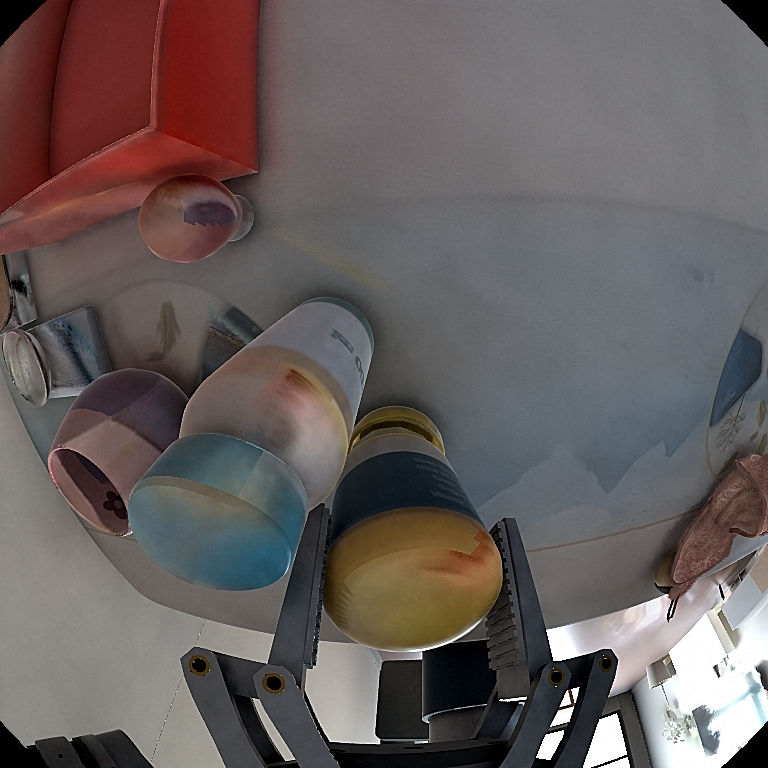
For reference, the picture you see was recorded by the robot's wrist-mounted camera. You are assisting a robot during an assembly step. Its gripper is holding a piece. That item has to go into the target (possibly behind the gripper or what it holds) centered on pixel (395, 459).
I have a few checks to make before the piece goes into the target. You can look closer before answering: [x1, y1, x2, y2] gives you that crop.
[180, 338, 610, 768]
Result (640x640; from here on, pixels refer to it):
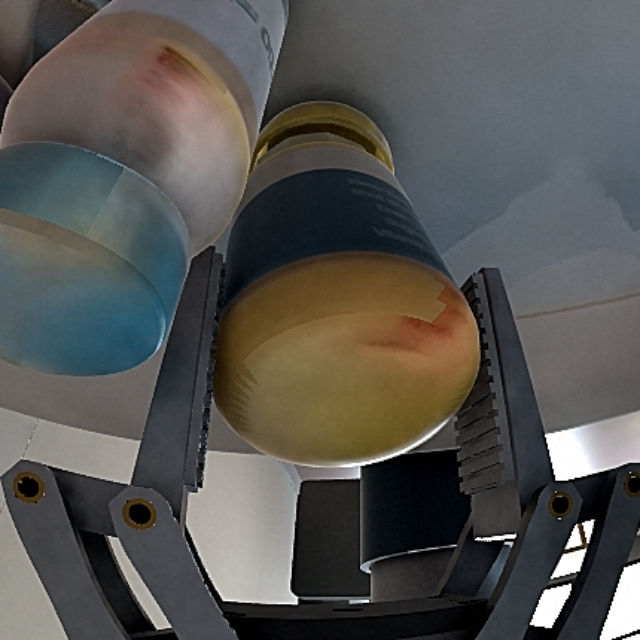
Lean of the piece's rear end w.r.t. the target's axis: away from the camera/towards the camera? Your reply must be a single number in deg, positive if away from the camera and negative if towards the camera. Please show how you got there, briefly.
If it were straight, the piece would be seen about 38° from end-on
It's seen about 26° from end-on
Its rear end leans 38 - 26 = 12° towards the camera, so its leading end points away from the camera
Answer: -12
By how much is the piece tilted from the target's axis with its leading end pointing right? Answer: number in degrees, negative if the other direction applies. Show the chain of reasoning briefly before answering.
Leading end at (315, 196)
50 mm back along its center line: (327, 267)
If it were straight, that would be at (309, 293)
The difference has a component of 16.1 px right
At about 3.25 px/mm, that's 16.1 / 3.25 = 5.0 mm
Its rear end leans asin(5.0 / 50) = 6° that way, so its leading end points left
Answer: -6
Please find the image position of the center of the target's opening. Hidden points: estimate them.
(320, 181)
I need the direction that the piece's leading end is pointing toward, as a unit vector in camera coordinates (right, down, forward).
[-0.05, -0.20, 0.98]
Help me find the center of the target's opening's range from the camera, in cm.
21.7 cm
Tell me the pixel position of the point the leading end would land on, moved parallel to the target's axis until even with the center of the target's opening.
(316, 177)
